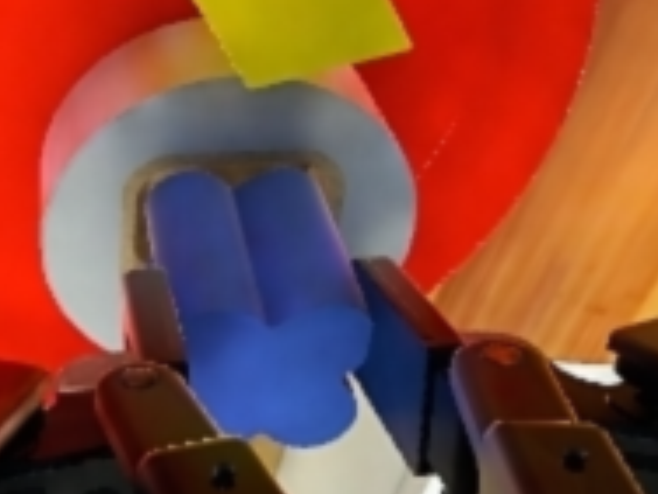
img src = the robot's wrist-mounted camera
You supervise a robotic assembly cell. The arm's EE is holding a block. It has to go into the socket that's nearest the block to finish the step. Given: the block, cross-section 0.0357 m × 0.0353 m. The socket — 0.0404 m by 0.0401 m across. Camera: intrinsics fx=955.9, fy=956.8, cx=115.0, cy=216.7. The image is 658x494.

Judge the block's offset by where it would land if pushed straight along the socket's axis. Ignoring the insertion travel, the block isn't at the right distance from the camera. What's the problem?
It's too close to the camera.
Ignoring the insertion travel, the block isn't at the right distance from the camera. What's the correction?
Move it farther from the camera.
